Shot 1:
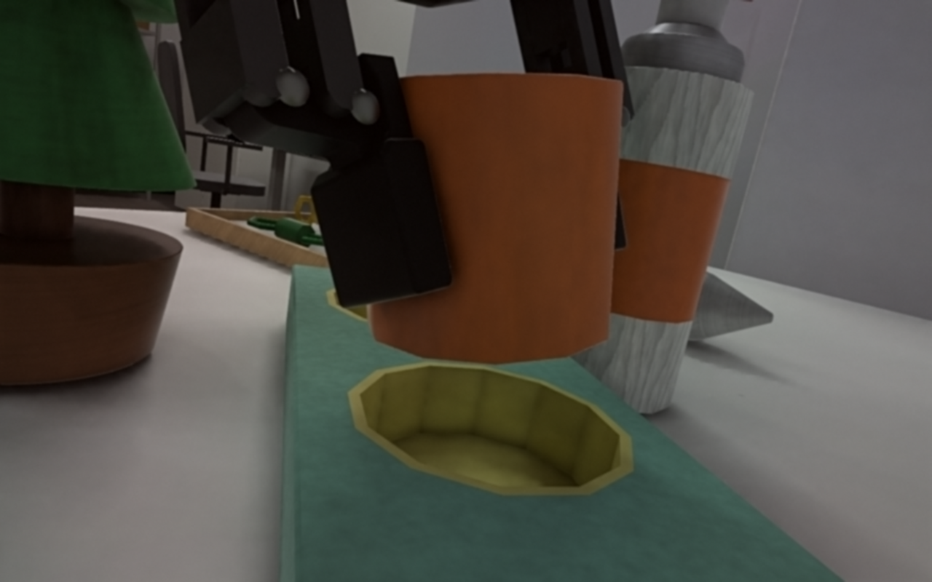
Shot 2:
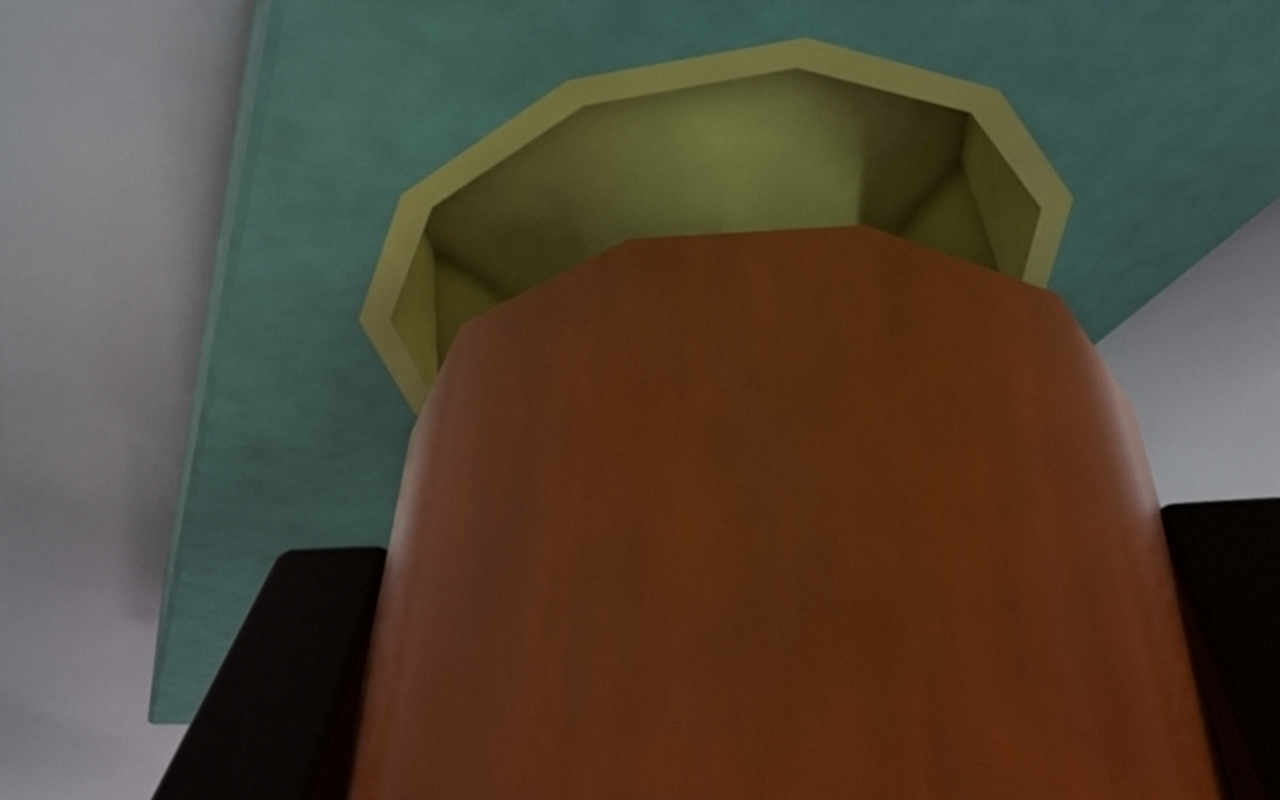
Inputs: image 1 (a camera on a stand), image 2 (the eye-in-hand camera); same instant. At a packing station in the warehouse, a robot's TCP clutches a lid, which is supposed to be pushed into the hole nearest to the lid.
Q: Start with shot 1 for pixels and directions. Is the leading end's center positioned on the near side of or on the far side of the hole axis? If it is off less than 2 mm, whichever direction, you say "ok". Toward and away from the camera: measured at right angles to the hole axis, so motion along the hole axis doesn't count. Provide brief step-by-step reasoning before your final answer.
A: Shot 1: leading end at (488, 322), hole at (491, 415)
Shot 2: leading end at (761, 467), hole at (716, 315)
Let g be the gap along the axis, d the offset away from shot 1's camera, and s the offset to the right in shot 1
s ≈ -3.7 mm
In shot 1 it looks 15.9 mm out along the axis: 0.92 g + 0.4 d + 0.01 s = 15.9
In shot 2 it looks 1.0 mm across the axis (right is positive): 0.81 d + 0.59 s = 1.0
Solving: g = 15.6 mm, d = 3.9 mm
Final answer: far side
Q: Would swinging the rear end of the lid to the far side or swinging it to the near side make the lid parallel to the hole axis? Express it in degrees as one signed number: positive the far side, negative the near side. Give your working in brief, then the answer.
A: If it were straight, the lid would be seen about 75° from end-on
It's seen about 73° from end-on
Its rear end leans 75 - 73 = 2° to the near side, so its leading end points to the far side
Final answer: +2
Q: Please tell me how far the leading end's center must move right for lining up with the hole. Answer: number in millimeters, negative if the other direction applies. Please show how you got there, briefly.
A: Leading end at (488, 322), hole at (491, 415)
Gap along the axis ≈ 15.7 mm
Pushed straight in, it lands at (473, 402)
Its miss has a component of 20.2 px left
Scale that way ≈ 5.52 px/mm
Offset = 20.2 / 5.52 = 3.7 mm
Final answer: +3.7
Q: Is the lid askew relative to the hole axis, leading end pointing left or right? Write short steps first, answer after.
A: Leading end at (488, 322)
30 mm back along its center line: (489, 150)
If it were straight, that would be at (521, 153)
The difference has a component of 31.0 px left
At about 5.95 px/mm, that's 31.0 / 5.95 = 5.2 mm
Its rear end leans asin(5.2 / 30) = 10° that way, so its leading end points right
Final answer: right
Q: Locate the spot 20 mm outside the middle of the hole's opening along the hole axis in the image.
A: (512, 307)
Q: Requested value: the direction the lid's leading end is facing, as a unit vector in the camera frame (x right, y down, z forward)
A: [0.00, 0.97, 0.24]
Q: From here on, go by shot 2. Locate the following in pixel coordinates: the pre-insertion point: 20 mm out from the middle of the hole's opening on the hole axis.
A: (763, 565)
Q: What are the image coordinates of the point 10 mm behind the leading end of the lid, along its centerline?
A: (765, 613)
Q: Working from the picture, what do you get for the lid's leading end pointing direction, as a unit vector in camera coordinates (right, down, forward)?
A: [0.04, -0.80, 0.60]
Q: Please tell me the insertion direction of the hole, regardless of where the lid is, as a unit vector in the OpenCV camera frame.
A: [-0.11, -0.85, 0.52]
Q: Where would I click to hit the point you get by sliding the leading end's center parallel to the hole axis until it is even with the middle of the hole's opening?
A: (723, 270)
